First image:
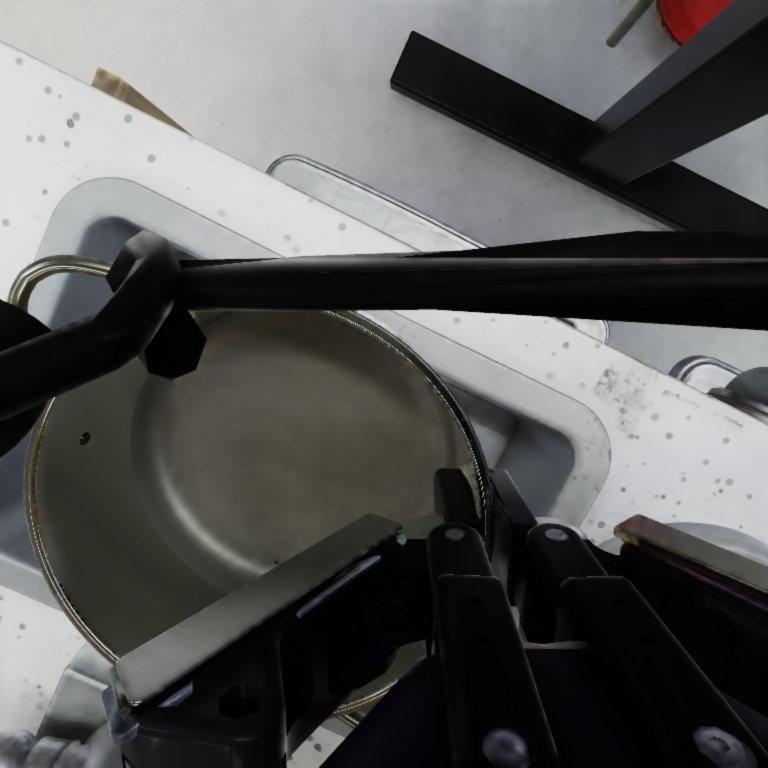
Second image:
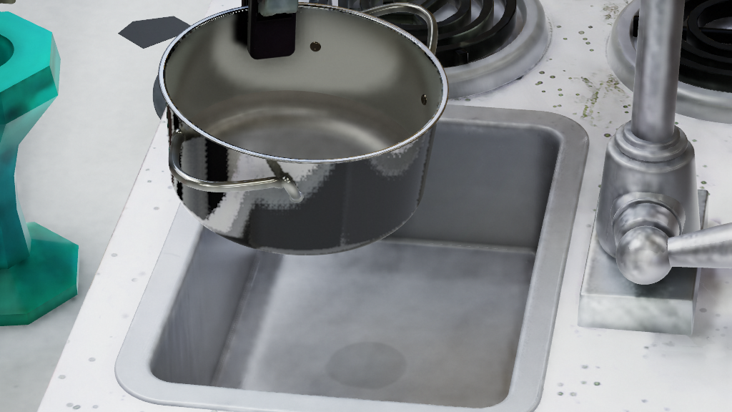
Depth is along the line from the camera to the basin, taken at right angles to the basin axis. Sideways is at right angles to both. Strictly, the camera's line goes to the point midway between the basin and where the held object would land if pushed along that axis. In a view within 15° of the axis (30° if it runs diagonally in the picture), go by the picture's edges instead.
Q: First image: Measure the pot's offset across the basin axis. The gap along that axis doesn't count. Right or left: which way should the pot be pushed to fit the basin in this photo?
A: It should be pushed to the left.

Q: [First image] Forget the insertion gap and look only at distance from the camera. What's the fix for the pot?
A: Move it away from the camera.

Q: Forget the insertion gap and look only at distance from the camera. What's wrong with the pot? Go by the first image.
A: Too close to the camera.

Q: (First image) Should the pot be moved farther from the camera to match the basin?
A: Yes

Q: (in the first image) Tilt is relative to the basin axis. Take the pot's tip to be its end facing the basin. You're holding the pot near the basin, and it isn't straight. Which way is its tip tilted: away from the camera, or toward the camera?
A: toward

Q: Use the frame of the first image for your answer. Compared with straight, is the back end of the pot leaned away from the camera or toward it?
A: Away from the camera
